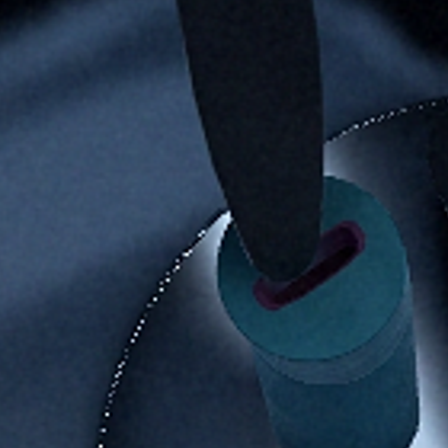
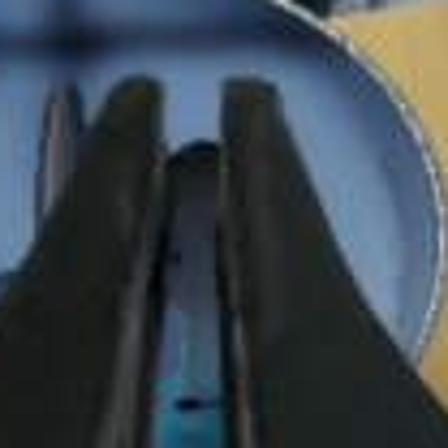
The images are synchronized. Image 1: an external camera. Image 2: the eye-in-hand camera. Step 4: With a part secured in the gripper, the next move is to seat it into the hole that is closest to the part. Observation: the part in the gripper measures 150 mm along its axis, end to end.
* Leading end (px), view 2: x=214, y=394
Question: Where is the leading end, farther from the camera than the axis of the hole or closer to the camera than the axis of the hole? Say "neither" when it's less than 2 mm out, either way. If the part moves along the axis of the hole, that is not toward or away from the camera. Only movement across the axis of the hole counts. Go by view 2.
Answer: neither
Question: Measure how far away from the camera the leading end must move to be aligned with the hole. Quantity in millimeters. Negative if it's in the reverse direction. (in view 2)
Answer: -0.5
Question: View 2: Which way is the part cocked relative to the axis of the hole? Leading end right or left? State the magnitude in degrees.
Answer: 2° right
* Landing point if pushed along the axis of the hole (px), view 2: x=213, y=399
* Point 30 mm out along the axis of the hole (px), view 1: x=282, y=206
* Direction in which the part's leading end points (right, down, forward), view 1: [0.06, 0.58, 0.81]
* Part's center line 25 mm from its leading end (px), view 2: x=213, y=375
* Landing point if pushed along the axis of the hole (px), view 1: x=291, y=273
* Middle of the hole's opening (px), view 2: x=203, y=400
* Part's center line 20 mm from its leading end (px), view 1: x=270, y=141
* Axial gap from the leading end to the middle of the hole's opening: 1.9 mm
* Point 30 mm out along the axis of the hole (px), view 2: x=213, y=318
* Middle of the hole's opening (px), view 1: x=310, y=266
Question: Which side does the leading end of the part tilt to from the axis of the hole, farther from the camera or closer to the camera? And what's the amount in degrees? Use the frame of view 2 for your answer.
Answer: 28° farther
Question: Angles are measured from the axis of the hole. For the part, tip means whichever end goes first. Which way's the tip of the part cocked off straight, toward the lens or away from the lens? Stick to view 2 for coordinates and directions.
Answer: Away
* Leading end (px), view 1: x=290, y=269
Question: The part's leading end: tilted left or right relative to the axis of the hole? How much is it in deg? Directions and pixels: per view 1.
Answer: 1° right
